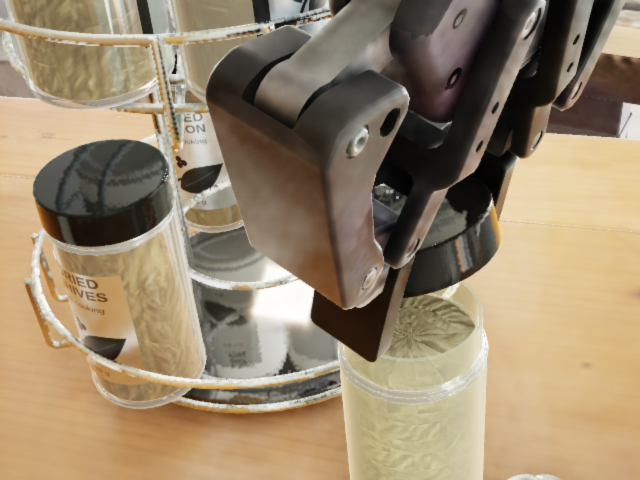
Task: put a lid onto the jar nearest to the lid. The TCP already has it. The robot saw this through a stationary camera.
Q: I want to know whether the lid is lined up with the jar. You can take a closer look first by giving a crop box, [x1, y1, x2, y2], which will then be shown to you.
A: [260, 140, 550, 430]
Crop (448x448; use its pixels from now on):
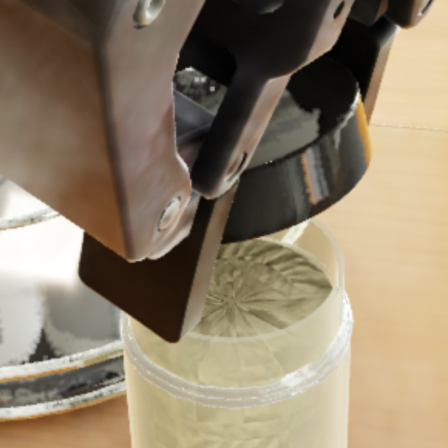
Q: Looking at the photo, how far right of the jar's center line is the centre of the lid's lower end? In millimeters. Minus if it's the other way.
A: 2
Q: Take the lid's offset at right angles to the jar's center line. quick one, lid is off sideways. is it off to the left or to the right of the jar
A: to the right
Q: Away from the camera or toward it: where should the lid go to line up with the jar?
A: Away from it
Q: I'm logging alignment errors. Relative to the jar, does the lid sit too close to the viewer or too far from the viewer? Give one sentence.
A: It sits too close to the viewer.
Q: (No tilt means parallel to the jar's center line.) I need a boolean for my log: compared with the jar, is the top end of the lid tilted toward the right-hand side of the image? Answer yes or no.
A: no
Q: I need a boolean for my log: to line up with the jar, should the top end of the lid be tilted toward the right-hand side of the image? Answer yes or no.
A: yes
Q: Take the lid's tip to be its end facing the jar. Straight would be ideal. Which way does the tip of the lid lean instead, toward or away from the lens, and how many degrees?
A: Toward the lens, 9°
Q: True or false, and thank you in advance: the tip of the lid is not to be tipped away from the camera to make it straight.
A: False
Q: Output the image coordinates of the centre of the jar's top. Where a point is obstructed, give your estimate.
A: (233, 264)
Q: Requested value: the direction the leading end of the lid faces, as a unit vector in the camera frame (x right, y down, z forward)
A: [0.27, 0.85, 0.45]
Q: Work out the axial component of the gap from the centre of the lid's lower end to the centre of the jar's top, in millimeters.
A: 22 mm
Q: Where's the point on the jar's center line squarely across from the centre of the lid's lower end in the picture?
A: (230, 170)
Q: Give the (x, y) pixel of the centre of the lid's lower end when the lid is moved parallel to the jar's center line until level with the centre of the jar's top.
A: (244, 267)
